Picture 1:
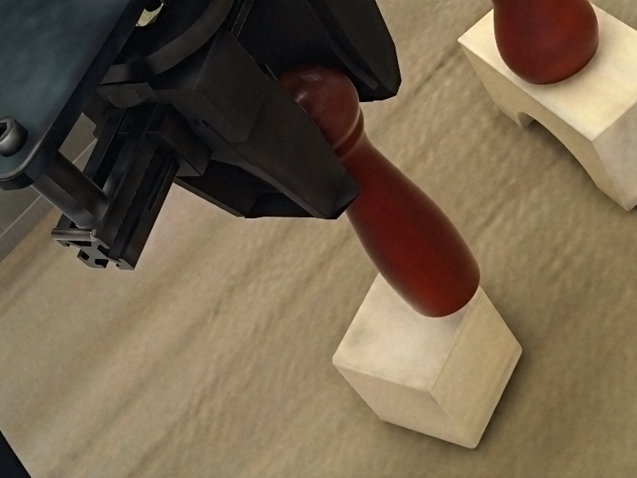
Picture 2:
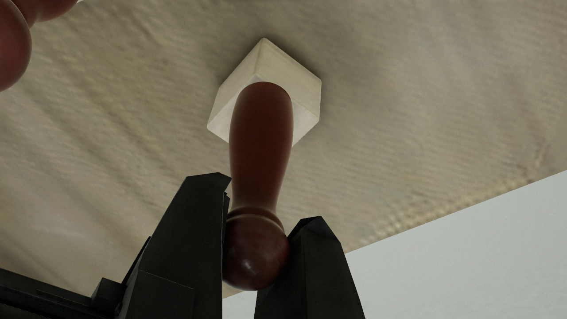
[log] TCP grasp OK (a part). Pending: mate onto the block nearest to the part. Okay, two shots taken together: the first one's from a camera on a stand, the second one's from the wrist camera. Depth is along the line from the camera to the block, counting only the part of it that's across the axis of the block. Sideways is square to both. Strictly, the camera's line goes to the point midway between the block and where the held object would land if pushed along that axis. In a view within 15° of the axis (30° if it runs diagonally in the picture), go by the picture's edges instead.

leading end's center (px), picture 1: (444, 284)
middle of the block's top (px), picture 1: (403, 322)
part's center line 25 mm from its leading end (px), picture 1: (397, 223)
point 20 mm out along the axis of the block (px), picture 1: (364, 277)
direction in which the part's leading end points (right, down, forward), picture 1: [0.47, 0.54, 0.70]
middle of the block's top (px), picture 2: (262, 125)
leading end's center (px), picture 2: (264, 104)
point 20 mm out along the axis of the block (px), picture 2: (256, 161)
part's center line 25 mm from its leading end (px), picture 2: (259, 151)
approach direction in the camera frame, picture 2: [0.05, -0.62, 0.79]
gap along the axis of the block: 9.1 mm
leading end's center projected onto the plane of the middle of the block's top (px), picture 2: (266, 90)
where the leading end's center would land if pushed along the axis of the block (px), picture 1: (460, 305)
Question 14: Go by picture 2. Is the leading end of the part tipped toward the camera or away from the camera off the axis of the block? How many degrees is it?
away, 1°
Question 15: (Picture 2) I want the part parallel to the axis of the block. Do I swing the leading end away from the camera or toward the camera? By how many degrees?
toward, 1°
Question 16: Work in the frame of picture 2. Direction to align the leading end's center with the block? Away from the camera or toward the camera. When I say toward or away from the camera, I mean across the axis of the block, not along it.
away
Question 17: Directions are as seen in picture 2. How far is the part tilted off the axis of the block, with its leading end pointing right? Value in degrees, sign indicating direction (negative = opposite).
-1
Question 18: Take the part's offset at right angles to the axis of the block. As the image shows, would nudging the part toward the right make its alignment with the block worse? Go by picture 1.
Yes
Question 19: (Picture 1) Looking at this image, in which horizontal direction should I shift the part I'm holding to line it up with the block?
To the left.
